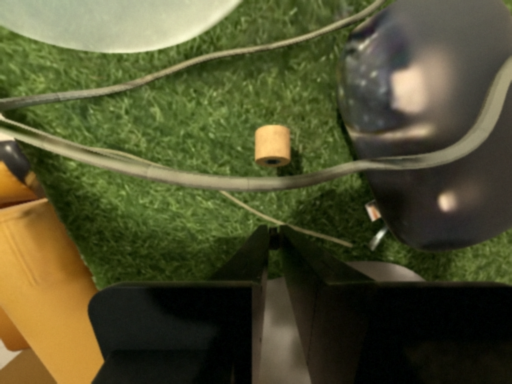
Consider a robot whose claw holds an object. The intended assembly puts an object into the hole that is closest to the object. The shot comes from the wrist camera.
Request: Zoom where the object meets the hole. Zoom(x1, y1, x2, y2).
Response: zoom(210, 140, 360, 290)
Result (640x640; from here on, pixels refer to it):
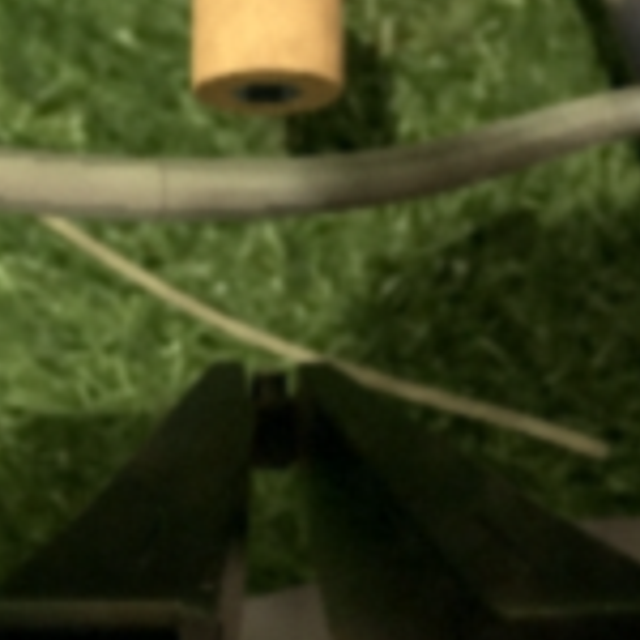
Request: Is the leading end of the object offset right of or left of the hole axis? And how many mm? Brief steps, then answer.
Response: Leading end at [269, 370], hole at [267, 93]
Gap along the axis ≈ 34.6 mm
Pushed straight in, it lands at [270, 103]
Its miss has a component of 3.0 px right
Scale that way ≈ 7.78 px/mm
Offset = 3.0 / 7.78 = 0.4 mm
Answer: Right, 0.4 mm
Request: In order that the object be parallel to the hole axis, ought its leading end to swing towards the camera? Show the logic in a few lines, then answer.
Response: If it were straight, the object would be seen about 91° from end-on
It's seen about 106° from end-on
Its tail end leans 106 - 91 = 15° away from the camera, so its leading end points towards the camera
Answer: No
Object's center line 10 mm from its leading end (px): [268, 447]
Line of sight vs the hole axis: 73°
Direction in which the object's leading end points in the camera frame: [0.01, -0.99, -0.12]
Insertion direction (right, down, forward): [0.01, -0.99, 0.15]
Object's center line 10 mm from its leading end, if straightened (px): [269, 452]
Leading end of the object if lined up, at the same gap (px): [266, 371]
